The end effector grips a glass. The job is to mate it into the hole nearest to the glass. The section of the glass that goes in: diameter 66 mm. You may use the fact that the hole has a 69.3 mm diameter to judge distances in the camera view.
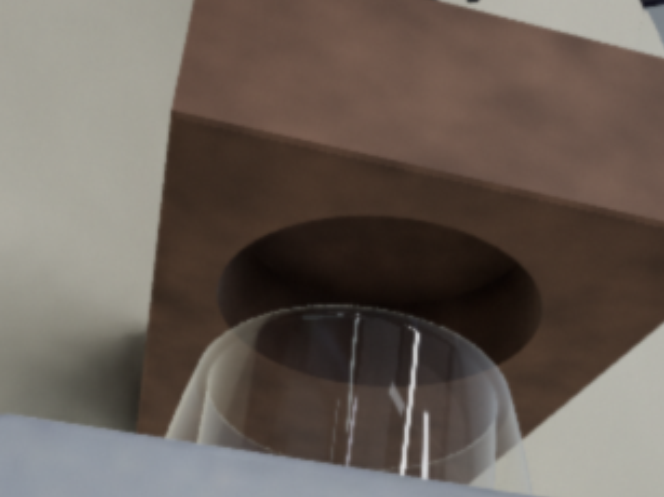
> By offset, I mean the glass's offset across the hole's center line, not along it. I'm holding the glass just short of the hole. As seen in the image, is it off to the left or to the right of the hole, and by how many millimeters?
To the left, 4 mm
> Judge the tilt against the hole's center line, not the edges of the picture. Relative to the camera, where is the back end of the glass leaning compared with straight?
Toward the camera
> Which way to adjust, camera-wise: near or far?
Far.
